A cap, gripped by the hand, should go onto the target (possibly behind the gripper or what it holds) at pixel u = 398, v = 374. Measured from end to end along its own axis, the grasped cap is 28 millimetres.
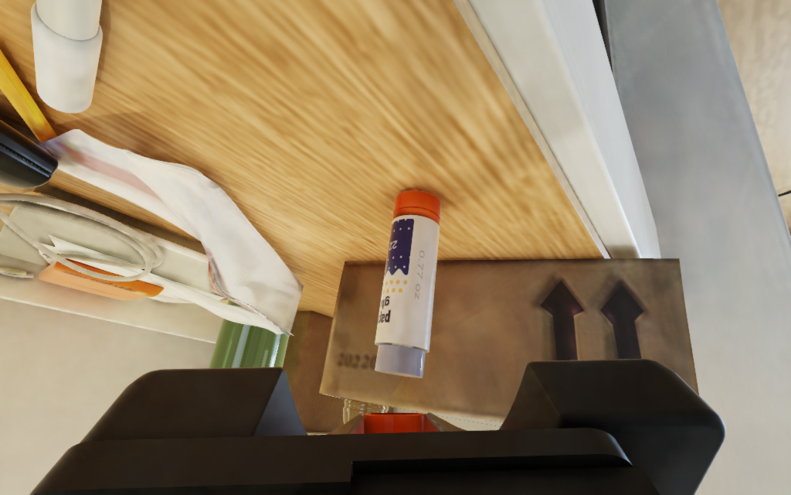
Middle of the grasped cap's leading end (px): [394, 413]
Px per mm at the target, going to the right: 2.2
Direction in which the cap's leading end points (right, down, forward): [0.00, -0.92, 0.38]
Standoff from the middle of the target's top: 16 mm
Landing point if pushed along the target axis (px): [399, 373]
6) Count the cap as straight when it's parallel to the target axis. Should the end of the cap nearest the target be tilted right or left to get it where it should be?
right
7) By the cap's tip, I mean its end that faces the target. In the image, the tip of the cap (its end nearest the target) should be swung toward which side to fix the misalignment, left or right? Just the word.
right
